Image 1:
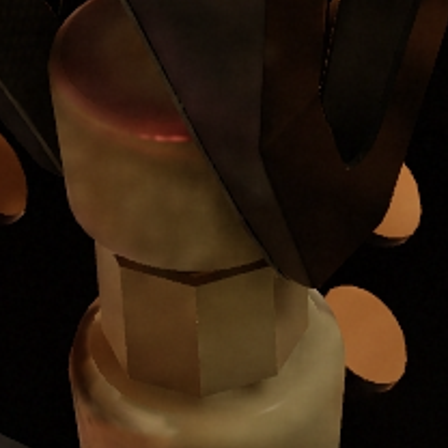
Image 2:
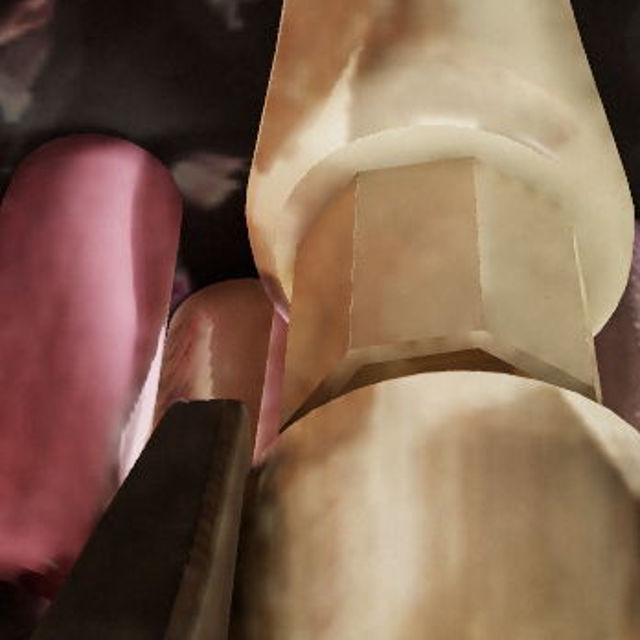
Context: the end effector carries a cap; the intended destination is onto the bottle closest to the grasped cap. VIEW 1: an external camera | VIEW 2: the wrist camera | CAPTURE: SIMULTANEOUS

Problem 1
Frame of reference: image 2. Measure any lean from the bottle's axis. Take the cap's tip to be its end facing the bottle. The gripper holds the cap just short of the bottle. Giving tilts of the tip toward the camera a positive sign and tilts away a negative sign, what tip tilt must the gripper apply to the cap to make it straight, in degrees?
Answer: -3°
